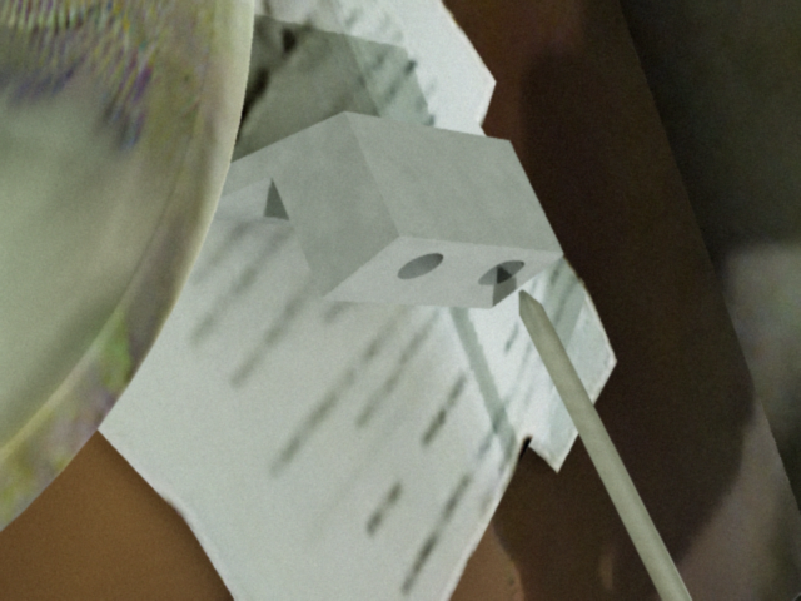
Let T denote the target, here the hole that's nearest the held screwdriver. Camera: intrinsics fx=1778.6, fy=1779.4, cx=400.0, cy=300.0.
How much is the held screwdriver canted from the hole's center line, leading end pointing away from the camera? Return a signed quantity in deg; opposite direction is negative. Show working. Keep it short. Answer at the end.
If it were straight, the held screwdriver would be seen about 70° from end-on
It's seen about 70° from end-on
Its rear end leans 70 - 70 = 0°
Final answer: 0

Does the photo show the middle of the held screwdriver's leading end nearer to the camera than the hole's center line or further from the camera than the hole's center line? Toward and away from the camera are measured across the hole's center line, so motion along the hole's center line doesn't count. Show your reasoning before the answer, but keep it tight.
Leading end at [521, 290], hole at [501, 273]
Gap along the axis ≈ 7.2 mm
Pushed straight in, it lands at [508, 263]
Its miss has a component of 5.5 px nearer to the camera
Scale that way ≈ 1.52 px/mm
Offset = 5.5 / 1.52 = 3.6 mm
Final answer: nearer

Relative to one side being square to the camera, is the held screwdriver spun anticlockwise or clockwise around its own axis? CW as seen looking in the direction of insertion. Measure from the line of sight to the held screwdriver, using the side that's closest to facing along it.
anticlockwise

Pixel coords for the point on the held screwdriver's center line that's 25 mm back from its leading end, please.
[568, 385]

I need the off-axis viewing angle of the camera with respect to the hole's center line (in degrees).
70

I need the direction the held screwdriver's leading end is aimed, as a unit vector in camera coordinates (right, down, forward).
[-0.40, -0.84, 0.37]

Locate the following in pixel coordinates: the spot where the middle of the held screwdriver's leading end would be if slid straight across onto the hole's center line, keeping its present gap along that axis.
[513, 299]

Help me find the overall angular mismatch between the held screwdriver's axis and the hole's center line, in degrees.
2
